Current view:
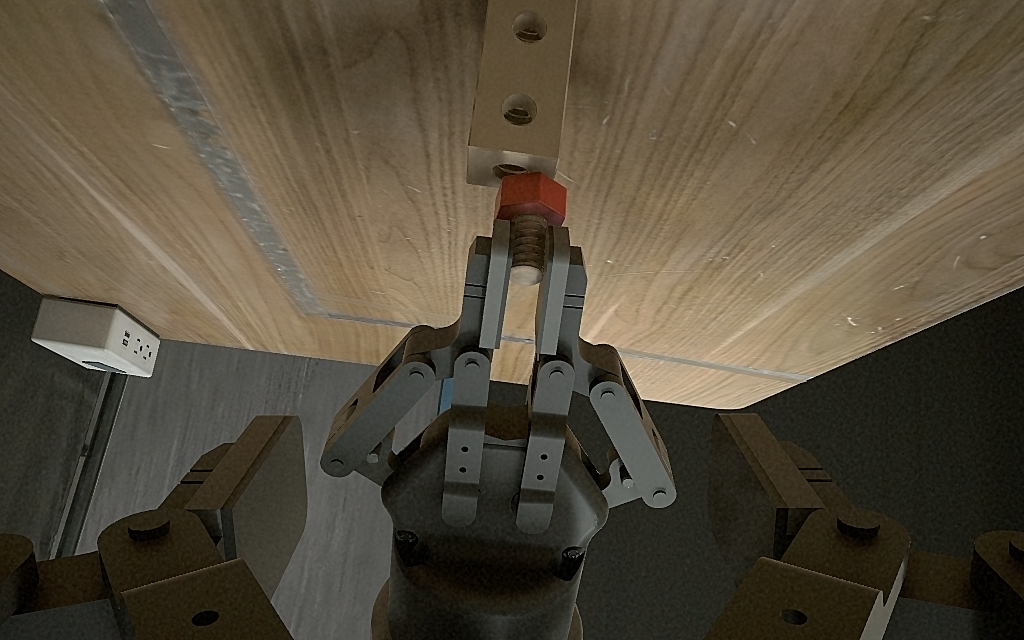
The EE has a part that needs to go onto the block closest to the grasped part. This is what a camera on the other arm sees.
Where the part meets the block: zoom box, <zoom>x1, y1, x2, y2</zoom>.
<zoom>430, 100, 660, 330</zoom>
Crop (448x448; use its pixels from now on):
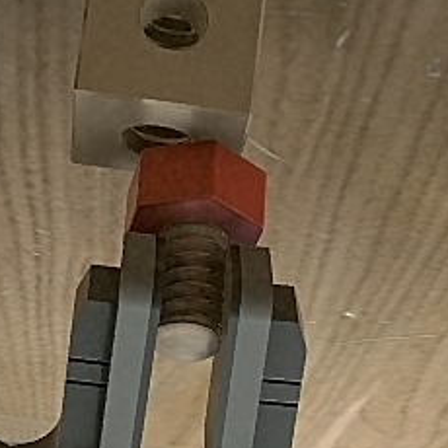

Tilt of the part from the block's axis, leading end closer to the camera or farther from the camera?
farther

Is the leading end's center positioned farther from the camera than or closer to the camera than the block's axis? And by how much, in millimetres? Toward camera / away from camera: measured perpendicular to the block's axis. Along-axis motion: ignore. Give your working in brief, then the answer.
Leading end at (196, 180), block at (157, 142)
Gap along the axis ≈ 4.2 mm
Pushed straight on, it lands at (199, 158)
Its miss has a component of 11.5 px farther from the camera
Scale that way ≈ 2.37 px/mm
Offset = 11.5 / 2.37 = 4.9 mm
Final answer: farther, 4.9 mm

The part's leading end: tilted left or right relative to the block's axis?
left

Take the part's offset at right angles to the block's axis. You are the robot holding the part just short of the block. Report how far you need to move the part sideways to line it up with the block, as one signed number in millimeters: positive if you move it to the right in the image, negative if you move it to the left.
-7.6 mm

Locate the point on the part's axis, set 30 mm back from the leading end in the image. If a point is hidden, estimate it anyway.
(186, 327)

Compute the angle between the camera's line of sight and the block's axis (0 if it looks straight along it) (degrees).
66 degrees

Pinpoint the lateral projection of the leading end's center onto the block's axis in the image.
(154, 164)
